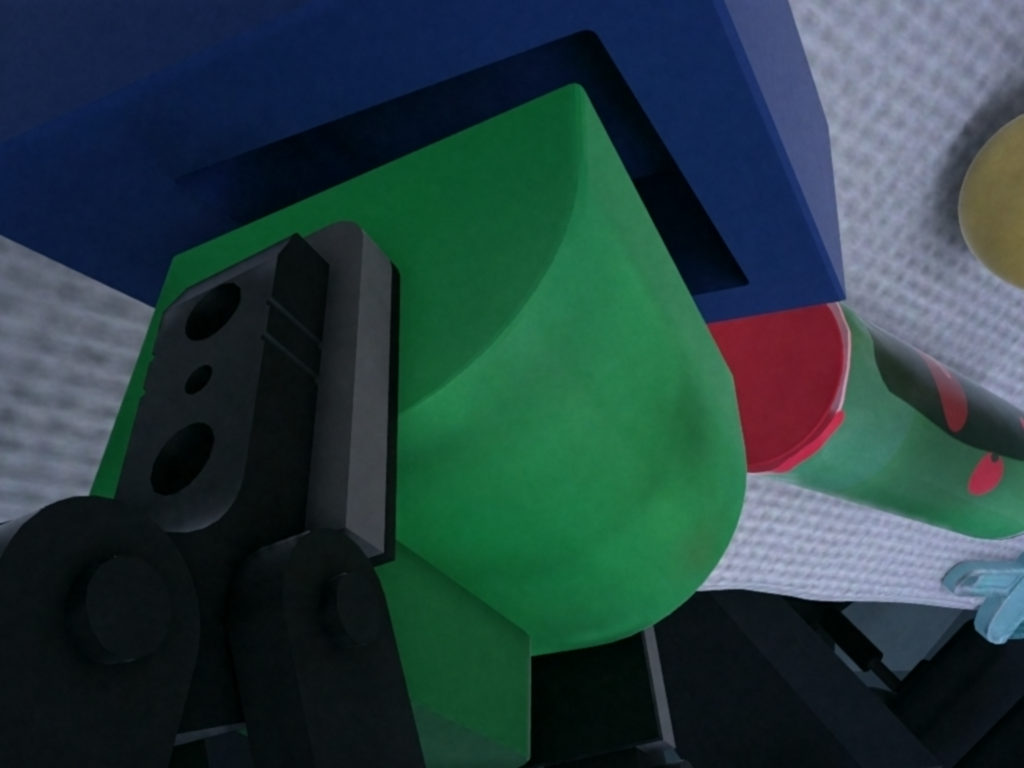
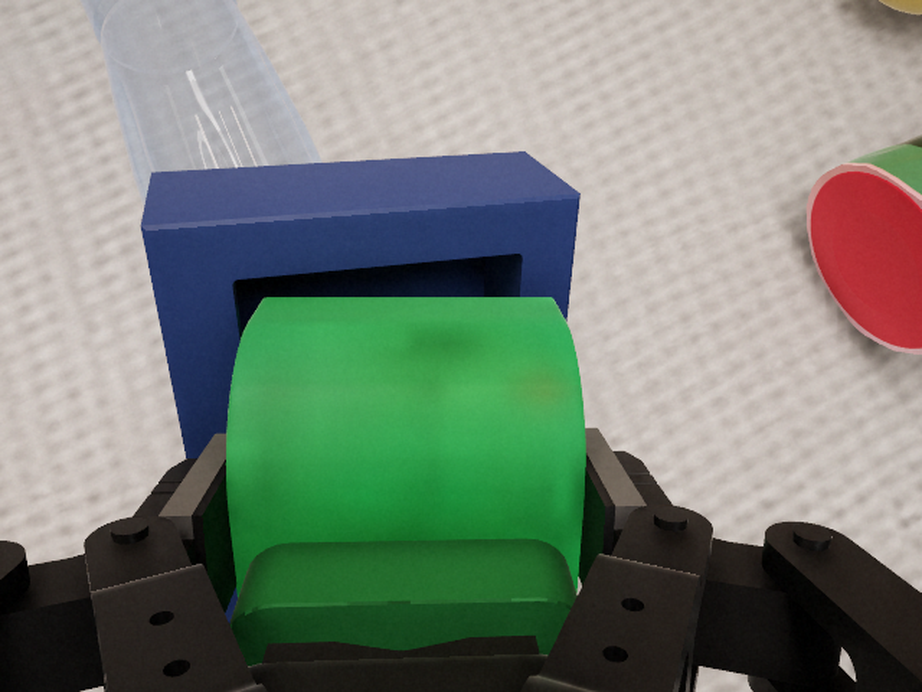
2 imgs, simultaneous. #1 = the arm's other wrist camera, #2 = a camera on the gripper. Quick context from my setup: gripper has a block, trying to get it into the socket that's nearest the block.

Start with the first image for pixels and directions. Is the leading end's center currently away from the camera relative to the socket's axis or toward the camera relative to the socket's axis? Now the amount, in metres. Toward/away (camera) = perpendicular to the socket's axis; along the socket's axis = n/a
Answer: Away, 0.004 m
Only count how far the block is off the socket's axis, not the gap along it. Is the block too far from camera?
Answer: Yes
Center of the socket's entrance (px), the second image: (388, 389)
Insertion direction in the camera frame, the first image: [0.04, -0.94, 0.35]
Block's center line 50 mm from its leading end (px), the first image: (454, 655)
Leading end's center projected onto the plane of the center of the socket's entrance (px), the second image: (398, 397)
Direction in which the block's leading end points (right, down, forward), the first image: [0.02, -0.81, 0.59]
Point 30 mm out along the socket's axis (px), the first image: (473, 425)
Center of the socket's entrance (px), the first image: (485, 236)
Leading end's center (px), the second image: (410, 428)
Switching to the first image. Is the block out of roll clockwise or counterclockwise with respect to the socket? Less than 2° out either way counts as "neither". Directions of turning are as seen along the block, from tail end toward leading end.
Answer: neither
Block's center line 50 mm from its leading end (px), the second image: (408, 568)
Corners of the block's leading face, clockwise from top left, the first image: (169, 258), (579, 79), (734, 379), (413, 465)
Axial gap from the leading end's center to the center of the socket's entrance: 0.013 m
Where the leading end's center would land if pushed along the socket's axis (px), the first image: (479, 247)
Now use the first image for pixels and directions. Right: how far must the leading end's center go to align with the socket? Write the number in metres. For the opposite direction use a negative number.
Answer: 0.001
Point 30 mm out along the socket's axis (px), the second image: (417, 467)
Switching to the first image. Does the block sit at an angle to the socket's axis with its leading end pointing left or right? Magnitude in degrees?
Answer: 0°
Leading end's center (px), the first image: (474, 324)
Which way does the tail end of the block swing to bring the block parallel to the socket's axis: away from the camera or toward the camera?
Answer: Away
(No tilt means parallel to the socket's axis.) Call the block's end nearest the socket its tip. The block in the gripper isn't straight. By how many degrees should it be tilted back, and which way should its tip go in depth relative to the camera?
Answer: 16°, tip toward the camera
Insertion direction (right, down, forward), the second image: [-0.28, -0.48, 0.83]
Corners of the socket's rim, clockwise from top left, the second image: (231, 280), (522, 253), (507, 473), (264, 515)
